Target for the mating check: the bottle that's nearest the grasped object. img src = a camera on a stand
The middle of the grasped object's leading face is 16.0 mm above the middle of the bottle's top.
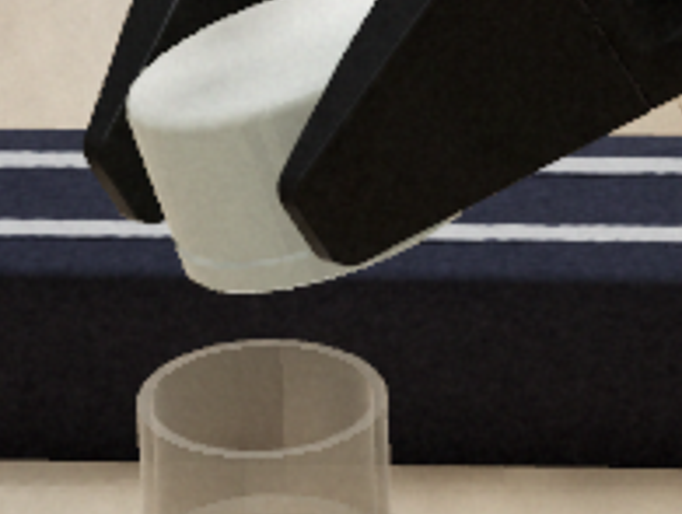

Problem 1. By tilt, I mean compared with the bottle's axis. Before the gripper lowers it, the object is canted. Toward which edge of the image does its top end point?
Left
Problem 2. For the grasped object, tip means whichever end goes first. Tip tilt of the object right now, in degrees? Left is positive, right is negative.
-17.1°
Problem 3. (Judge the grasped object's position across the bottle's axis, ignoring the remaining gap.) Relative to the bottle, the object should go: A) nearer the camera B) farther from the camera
A
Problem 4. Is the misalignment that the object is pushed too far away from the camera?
Yes
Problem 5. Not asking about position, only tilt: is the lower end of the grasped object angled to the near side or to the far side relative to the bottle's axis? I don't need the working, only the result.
Near side
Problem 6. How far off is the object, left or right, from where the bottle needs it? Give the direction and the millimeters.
8 mm right
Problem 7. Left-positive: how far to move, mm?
8 mm
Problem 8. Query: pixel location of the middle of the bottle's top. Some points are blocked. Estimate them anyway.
[262, 397]
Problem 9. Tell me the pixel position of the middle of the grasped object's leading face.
[339, 217]
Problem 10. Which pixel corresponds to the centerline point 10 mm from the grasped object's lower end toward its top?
[307, 127]
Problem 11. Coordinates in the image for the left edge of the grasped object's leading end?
[185, 267]
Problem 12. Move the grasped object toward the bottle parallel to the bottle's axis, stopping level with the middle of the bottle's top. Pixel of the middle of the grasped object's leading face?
[344, 360]
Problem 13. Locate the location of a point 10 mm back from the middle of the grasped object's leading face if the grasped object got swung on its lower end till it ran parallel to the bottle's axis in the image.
[336, 126]
